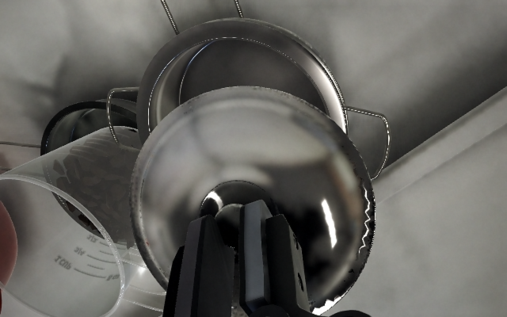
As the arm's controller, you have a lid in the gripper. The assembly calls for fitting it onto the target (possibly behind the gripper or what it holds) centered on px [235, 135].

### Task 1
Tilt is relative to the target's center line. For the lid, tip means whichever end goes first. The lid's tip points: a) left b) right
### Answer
a

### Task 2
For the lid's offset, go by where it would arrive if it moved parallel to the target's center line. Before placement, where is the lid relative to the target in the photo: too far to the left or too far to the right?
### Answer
It's too far to the right.

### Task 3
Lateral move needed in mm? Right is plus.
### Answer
-15.2 mm

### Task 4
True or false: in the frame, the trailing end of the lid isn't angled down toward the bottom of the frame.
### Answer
True

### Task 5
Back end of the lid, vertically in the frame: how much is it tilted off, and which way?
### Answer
17°, up

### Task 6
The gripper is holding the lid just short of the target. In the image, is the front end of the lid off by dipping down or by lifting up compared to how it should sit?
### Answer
down

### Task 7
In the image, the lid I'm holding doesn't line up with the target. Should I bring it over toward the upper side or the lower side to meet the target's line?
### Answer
upper
